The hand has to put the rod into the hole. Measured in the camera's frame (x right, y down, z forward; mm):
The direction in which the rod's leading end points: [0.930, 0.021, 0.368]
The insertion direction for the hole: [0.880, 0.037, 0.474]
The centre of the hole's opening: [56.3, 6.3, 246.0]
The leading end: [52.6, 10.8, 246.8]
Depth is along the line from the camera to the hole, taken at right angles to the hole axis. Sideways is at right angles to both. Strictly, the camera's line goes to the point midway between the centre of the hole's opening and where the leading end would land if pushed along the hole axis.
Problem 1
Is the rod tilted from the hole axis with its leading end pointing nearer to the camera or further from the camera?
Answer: Nearer
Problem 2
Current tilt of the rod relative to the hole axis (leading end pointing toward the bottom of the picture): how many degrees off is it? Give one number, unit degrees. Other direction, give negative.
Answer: -1
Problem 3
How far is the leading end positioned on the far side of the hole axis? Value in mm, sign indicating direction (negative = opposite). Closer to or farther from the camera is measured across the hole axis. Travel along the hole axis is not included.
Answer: 3
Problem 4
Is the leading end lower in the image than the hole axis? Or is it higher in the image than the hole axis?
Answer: Lower
